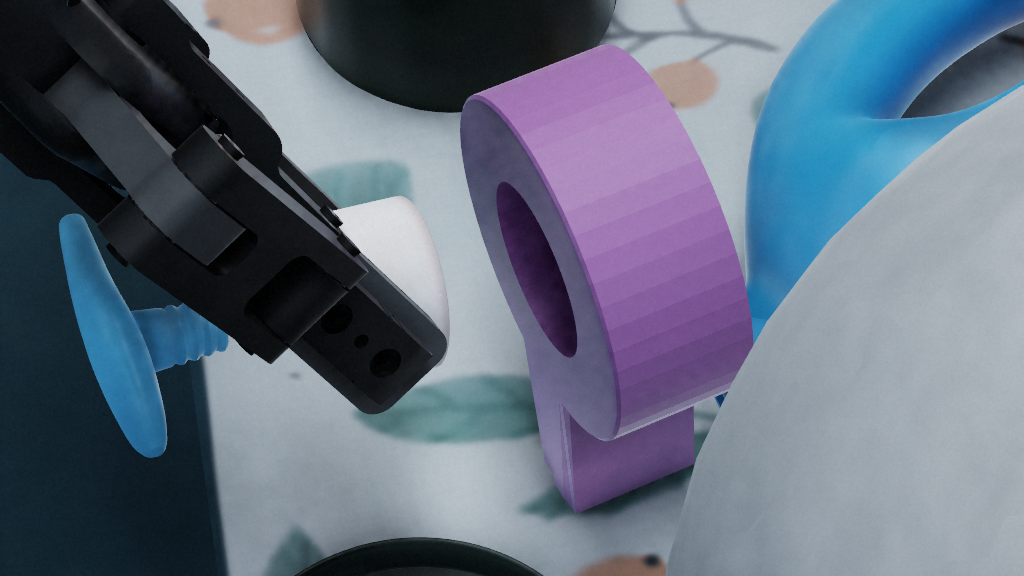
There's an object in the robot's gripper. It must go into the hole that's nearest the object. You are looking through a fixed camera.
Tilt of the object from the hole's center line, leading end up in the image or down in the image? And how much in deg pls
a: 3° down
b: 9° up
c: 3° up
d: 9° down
d

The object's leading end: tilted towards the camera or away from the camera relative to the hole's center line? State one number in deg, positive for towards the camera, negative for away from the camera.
-7

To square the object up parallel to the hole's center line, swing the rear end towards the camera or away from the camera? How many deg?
away, 7°

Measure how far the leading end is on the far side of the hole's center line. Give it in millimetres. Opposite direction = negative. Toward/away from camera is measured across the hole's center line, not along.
9.8

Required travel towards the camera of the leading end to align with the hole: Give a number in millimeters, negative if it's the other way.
9.8

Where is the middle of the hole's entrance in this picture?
(536, 269)

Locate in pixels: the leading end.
(418, 281)

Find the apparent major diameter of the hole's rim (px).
189 px

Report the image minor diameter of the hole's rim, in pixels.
43 px

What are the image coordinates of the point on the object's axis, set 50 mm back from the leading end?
(179, 335)

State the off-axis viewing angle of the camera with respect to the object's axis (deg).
72°

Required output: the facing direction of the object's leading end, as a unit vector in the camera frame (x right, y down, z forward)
[0.92, -0.21, 0.33]

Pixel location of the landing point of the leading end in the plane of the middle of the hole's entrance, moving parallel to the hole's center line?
(513, 243)

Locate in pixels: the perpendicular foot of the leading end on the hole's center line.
(439, 308)

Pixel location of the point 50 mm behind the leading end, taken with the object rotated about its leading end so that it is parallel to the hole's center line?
(186, 374)

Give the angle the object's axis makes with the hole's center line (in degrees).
11°
